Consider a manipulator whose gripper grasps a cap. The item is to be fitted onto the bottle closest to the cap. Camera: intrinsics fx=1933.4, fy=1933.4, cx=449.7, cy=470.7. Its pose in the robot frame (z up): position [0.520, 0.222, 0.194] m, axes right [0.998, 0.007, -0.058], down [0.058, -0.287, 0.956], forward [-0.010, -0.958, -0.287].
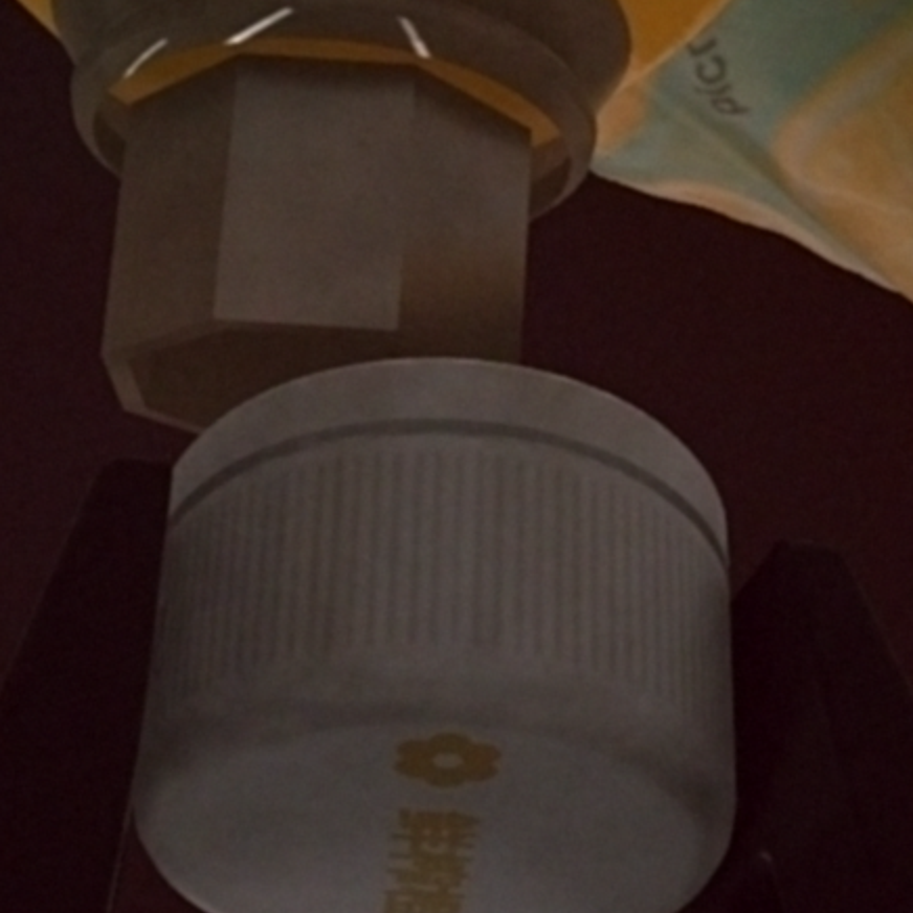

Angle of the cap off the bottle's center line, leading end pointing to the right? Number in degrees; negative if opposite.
-1
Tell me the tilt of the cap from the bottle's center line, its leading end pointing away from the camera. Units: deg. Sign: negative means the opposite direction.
+21
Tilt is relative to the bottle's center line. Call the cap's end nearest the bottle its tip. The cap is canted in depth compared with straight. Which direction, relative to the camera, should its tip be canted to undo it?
Toward the camera
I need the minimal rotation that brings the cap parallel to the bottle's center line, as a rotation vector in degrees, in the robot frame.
[21, -2, 0]
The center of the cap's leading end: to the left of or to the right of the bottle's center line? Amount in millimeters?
right, 8 mm
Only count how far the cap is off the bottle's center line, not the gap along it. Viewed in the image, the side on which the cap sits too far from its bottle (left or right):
Right
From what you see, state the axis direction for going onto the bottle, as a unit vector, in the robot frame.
[0.00, 0.00, -1.00]
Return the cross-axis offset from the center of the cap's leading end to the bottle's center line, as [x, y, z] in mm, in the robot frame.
[-8.3, -5.7, 0.0]
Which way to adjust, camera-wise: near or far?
Far.
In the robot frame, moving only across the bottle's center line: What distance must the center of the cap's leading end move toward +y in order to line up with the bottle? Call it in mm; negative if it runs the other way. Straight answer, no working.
-6
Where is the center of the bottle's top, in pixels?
(313, 396)
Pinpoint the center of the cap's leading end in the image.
(442, 538)
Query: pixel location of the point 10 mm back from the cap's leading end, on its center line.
(437, 694)
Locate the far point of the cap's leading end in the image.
(425, 683)
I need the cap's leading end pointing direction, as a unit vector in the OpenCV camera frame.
[0.02, -0.79, 0.61]
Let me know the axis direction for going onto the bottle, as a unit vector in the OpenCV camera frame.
[0.06, -0.96, 0.29]
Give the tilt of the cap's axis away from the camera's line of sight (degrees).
55°
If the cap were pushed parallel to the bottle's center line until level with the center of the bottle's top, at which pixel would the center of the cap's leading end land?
(452, 372)
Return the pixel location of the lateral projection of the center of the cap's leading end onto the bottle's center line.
(300, 554)
